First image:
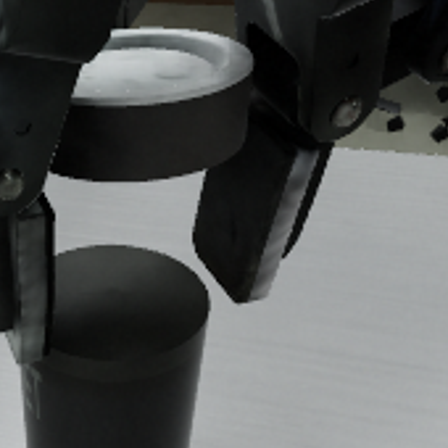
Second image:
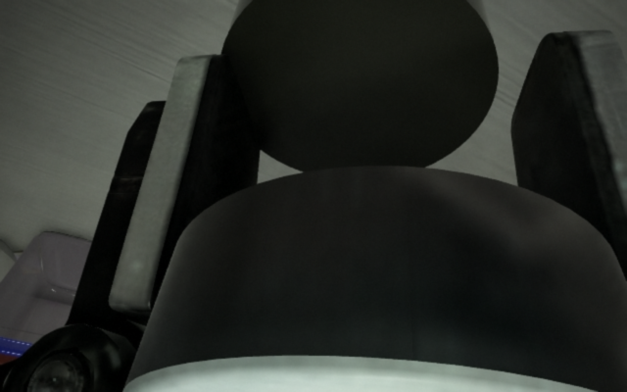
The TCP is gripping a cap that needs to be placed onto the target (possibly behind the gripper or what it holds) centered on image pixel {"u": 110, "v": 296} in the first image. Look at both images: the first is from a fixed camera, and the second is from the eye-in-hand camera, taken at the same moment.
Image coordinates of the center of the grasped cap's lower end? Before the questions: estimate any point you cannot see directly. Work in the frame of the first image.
[128, 135]
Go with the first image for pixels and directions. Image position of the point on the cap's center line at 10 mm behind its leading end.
[129, 77]
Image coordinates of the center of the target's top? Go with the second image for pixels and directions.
[353, 99]
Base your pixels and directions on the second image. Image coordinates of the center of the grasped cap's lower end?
[379, 305]
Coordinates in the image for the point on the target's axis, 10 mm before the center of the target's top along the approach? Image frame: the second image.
[351, 149]
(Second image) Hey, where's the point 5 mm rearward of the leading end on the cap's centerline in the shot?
[378, 356]
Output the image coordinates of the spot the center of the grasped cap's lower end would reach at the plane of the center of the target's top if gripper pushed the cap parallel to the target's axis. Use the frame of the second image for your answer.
[378, 82]
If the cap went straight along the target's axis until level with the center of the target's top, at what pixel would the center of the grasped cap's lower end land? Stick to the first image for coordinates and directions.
[121, 285]
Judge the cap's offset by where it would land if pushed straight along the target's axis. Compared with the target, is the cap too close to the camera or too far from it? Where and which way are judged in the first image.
Too far
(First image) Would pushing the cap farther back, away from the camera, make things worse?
Yes
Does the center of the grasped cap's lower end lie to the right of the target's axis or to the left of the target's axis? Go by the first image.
Right
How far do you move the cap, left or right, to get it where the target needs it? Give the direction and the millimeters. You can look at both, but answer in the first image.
2 mm left
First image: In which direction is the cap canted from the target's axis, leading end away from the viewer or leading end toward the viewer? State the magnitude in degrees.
Toward, 3°
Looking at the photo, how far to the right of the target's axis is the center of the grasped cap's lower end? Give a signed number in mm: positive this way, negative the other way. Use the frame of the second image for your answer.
4
